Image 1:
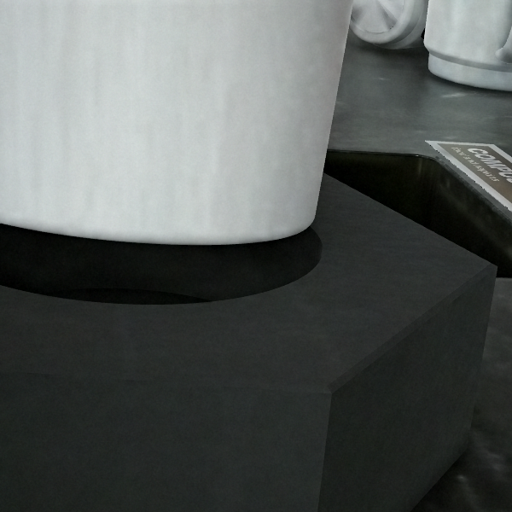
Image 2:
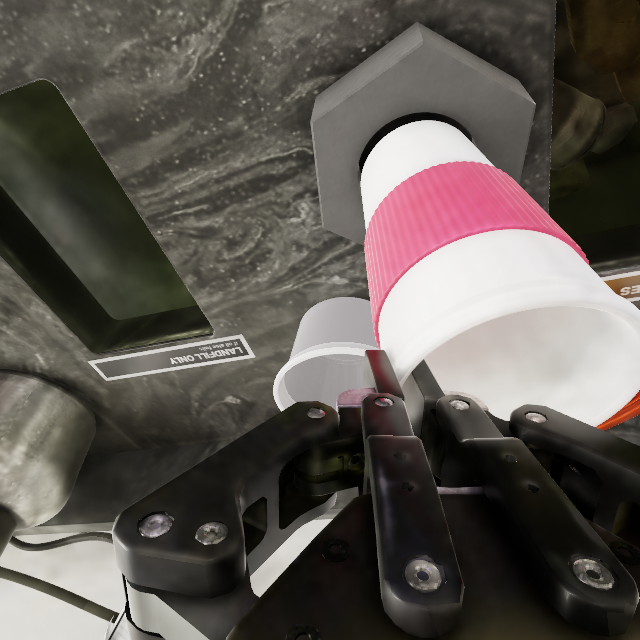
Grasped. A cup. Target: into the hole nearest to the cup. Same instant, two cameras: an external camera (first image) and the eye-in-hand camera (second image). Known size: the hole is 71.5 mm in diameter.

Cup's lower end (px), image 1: [130, 207]
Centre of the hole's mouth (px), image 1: [130, 230]
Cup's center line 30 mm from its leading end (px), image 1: [142, 41]
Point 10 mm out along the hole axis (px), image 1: [133, 178]
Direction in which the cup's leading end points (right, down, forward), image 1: [-0.13, 0.97, 0.20]
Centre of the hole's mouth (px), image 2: [417, 173]
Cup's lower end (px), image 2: [417, 177]
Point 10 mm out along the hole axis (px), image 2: [418, 181]
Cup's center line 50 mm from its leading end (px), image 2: [437, 222]
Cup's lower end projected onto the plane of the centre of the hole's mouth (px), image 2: [416, 173]
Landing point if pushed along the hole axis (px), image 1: [128, 230]
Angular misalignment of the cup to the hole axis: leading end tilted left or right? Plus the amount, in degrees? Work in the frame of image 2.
Left, 7.6°
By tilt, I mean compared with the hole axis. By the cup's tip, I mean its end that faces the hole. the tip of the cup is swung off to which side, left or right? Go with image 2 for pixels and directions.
left
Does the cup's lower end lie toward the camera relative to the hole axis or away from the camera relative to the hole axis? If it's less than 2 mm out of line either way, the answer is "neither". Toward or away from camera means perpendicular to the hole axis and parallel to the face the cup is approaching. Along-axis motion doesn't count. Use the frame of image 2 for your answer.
neither
